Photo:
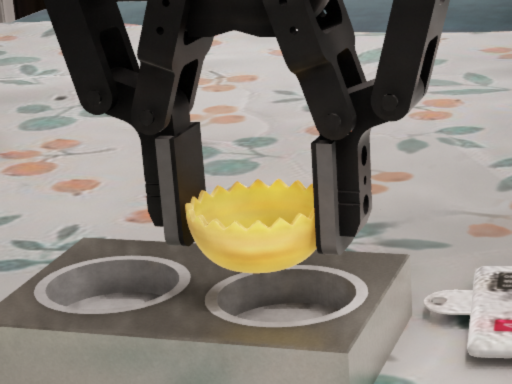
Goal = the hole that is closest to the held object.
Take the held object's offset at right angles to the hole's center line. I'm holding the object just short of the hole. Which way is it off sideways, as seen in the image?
Left.

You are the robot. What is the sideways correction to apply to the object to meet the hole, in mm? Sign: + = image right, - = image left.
+7.2 mm

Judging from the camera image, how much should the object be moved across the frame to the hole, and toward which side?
7.2 mm toward the right

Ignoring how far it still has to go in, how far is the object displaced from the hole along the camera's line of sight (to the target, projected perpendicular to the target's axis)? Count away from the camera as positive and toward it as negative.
-6.8 mm
